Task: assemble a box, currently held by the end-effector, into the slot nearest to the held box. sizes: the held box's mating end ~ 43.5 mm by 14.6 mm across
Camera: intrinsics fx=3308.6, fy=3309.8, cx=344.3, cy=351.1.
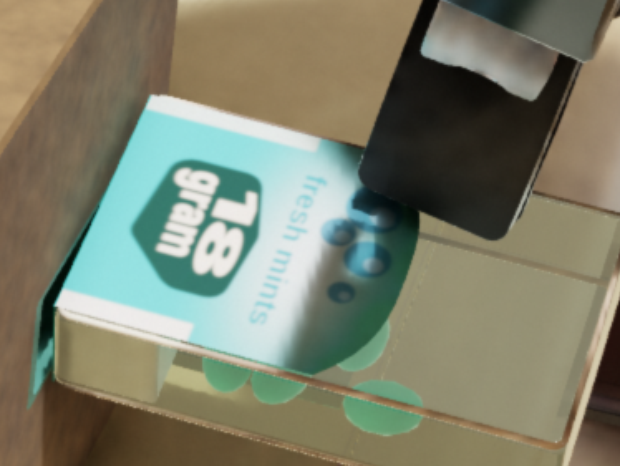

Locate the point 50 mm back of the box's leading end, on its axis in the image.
(460, 326)
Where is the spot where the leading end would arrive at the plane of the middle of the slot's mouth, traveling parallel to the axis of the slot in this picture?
(93, 233)
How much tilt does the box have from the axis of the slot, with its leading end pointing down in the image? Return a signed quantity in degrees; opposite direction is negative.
-1
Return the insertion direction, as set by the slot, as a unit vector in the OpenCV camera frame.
[-0.96, -0.23, 0.13]
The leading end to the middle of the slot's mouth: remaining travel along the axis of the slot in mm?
1.2 mm
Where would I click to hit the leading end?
(102, 235)
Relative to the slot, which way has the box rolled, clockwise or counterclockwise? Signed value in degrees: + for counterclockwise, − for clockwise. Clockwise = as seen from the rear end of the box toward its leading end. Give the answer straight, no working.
14
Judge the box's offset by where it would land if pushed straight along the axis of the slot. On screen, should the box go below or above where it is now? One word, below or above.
below
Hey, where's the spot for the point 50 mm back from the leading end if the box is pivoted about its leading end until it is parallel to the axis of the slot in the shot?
(462, 322)
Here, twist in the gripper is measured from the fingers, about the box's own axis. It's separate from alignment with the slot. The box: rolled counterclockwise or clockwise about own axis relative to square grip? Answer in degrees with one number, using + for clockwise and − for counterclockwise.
-16
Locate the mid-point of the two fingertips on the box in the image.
(441, 199)
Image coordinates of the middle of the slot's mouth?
(88, 263)
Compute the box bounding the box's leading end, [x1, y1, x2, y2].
[50, 90, 152, 386]
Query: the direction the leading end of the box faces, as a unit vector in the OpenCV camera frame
[-0.96, -0.25, 0.13]
